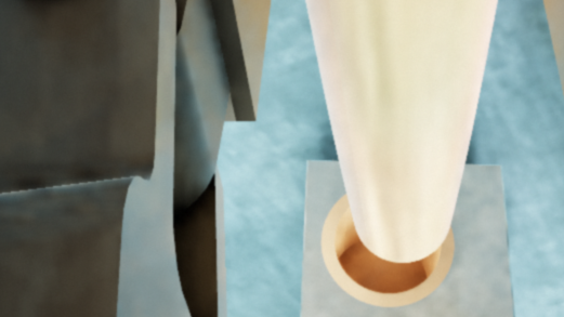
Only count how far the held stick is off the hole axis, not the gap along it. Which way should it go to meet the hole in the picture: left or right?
Left
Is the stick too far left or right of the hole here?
right
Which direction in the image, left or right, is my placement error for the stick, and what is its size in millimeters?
Right, 2 mm
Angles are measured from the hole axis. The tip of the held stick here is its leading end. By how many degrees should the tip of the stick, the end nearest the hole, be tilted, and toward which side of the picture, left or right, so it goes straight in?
4° to the left
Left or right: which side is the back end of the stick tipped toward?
Left
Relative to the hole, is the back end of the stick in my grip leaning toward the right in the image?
No
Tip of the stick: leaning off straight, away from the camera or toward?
Away
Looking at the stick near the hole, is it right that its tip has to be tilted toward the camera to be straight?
Yes
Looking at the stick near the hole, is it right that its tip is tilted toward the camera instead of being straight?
No
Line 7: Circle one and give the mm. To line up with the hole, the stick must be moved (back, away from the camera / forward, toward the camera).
Forward, toward the camera, 1 mm
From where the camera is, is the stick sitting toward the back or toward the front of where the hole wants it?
back
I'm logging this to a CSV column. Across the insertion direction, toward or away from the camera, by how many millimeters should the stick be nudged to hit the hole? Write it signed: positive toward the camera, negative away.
1
